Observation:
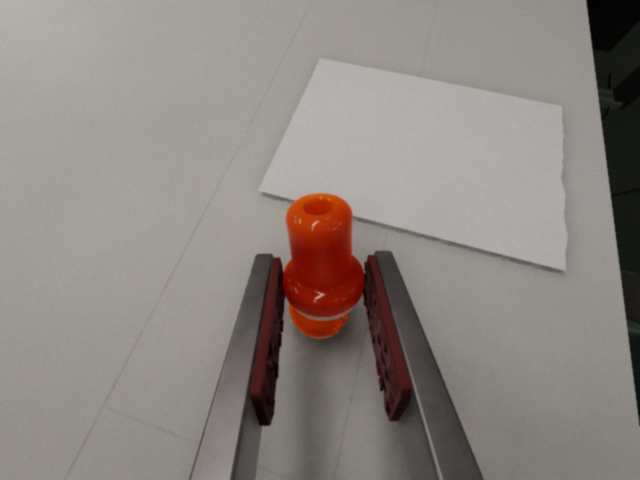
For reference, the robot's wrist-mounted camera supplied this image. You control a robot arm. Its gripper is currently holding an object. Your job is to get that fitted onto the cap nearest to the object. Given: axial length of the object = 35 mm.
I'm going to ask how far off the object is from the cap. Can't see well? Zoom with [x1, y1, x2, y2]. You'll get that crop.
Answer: [210, 140, 410, 340]
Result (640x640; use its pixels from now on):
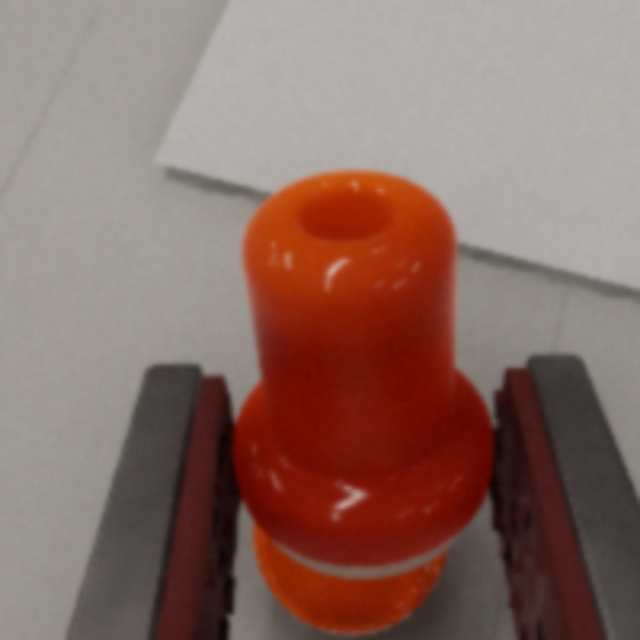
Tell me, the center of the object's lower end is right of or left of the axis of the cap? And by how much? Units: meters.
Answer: right, 0.0019 m
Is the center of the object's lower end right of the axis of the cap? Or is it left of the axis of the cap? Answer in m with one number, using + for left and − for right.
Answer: -0.0019
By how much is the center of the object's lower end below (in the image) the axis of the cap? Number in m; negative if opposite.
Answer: -0.0004
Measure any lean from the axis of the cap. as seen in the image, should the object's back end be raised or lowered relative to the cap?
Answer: it should be lowered.
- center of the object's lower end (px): (366, 495)
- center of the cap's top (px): (351, 528)
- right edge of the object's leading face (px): (470, 492)
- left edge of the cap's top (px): (252, 528)
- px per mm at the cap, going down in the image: 7.9
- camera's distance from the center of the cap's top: 11.4 cm
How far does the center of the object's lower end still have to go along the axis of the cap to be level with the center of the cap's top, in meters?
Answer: Unclear when looking along the axis: about 0.0170 to 0.0290 m. A look from the side would help.
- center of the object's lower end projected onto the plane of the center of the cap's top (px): (366, 525)
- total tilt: 29 degrees
